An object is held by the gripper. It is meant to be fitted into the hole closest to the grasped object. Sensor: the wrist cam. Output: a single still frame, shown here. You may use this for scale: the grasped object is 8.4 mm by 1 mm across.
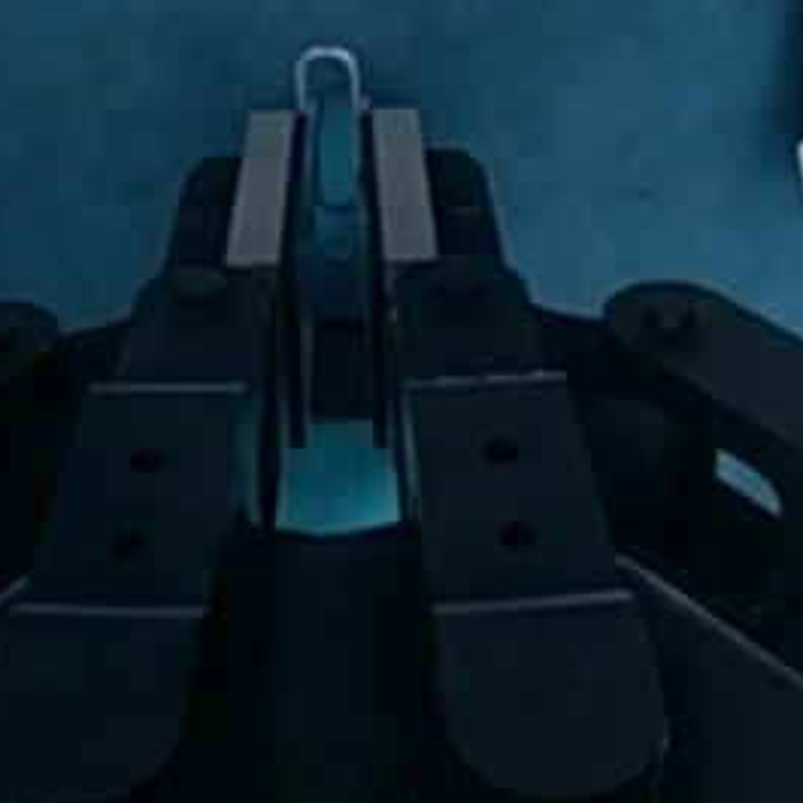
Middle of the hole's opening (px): [344, 327]
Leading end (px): [341, 263]
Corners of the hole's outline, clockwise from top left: [297, 318], [391, 320], [392, 337], [296, 334]
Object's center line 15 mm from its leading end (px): [335, 153]
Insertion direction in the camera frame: [-0.02, 0.93, 0.38]
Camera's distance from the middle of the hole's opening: 17.4 cm
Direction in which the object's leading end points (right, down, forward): [0.05, 0.93, 0.37]
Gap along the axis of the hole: 2.9 mm
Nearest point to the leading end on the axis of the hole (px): [345, 307]
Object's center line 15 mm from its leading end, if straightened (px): [344, 153]
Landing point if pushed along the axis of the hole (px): [340, 283]
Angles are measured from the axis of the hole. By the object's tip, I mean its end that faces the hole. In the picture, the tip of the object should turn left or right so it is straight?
left
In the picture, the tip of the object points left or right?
right
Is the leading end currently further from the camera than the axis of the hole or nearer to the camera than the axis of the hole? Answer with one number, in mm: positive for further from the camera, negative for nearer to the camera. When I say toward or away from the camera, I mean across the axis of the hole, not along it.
10.1
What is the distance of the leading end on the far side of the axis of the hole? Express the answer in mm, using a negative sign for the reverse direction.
10.1
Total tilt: 4°
